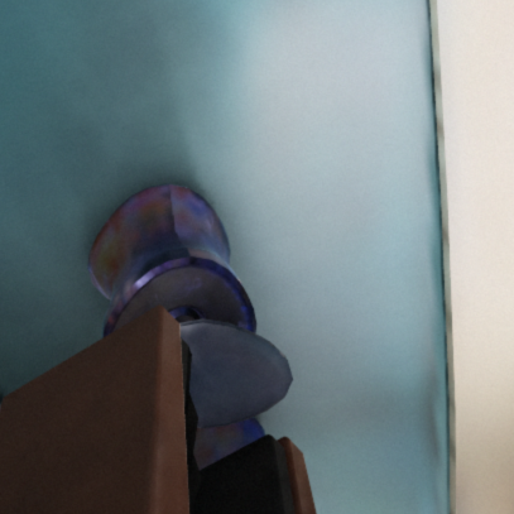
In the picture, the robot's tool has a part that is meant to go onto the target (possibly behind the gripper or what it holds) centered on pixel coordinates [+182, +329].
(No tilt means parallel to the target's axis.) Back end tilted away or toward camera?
away
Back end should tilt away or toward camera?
toward
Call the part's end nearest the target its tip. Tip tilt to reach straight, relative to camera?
2° away from the camera.
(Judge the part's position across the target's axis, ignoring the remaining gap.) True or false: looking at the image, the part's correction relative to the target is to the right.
False
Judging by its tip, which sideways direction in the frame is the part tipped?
Right
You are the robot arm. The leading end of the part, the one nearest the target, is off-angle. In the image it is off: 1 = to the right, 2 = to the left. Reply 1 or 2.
1
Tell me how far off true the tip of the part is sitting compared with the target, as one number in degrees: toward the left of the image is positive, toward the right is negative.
-12°
